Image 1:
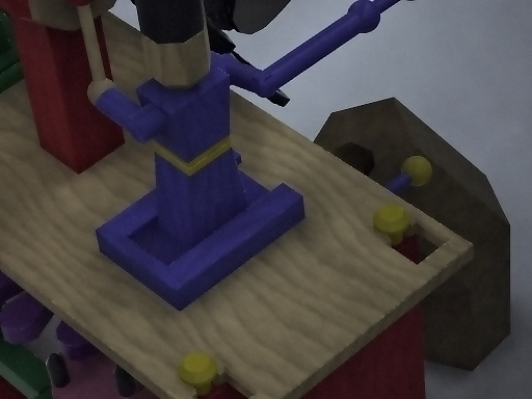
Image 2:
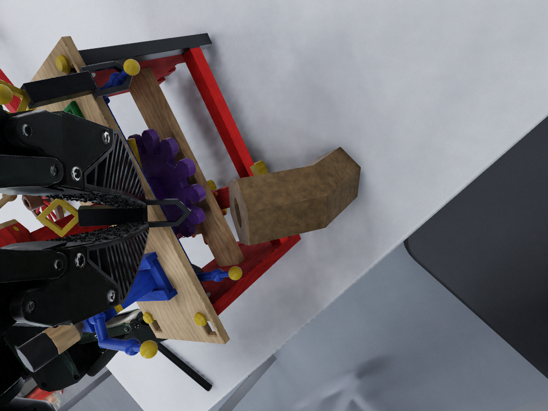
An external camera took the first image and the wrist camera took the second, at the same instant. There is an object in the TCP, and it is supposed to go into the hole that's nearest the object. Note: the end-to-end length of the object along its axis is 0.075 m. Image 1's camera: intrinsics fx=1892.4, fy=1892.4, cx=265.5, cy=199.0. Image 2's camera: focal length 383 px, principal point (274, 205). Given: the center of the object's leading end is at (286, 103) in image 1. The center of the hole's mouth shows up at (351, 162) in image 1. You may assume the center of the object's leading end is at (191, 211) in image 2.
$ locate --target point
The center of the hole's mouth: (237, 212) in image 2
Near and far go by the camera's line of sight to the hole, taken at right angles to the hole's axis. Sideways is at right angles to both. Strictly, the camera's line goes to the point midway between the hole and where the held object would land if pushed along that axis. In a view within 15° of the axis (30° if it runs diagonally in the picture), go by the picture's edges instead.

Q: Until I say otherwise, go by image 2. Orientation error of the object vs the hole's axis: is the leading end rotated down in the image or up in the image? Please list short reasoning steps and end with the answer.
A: Leading end at (191, 211)
50 mm back along its center line: (92, 215)
If it were straight, that would be at (94, 230)
The difference has a component of 15.3 px up in the image
At about 1.94 px/mm, that's 15.3 / 1.94 = 7.9 mm
Its back end leans asin(7.9 / 50) = 9° that way, so its leading end points down in the image
Answer: down

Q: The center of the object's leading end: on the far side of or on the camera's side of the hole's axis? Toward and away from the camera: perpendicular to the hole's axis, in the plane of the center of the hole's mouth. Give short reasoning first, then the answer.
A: Image 2: leading end at (191, 211), hole at (237, 212)
Image 1: leading end at (286, 103), hole at (351, 162)
Let g be the gap along the axis, d the offset away from image 2's camera, and s the offset downward in image 2
s ≈ -5.7 mm
In image 2 it looks 25.2 mm out along the axis: 0.98 g + 0.22 d = 25.2
In image 1 it looks -1.5 mm across the axis (down is positive): 0.98 d - 0.19 s = -1.5
Solving: g = 26.3 mm, d = -2.6 mm
Answer: camera's side

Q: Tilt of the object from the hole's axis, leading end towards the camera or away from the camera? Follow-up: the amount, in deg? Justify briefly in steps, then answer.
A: If it were straight, the object would be seen about 84° from end-on
It's seen about 83° from end-on
Its back end leans 84 - 83 = 1° towards the camera, so its leading end points away from the camera
Answer: away, 1 degree
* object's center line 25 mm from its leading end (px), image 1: (222, 52)
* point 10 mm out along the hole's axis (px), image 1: (330, 145)
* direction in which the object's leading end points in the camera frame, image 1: [0.69, 0.51, 0.51]
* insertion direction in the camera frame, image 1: [0.62, 0.45, 0.64]
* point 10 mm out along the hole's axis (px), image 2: (221, 216)
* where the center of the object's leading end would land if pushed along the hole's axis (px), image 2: (236, 202)
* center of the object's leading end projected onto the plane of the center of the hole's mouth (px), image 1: (343, 148)

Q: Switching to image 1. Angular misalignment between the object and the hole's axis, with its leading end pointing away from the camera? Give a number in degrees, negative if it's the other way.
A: -9

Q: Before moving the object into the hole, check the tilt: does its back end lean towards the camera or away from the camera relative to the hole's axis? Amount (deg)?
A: away, 9 degrees

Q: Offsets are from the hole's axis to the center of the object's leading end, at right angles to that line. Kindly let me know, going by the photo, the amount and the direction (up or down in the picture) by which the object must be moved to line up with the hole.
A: Down, 1.5 mm
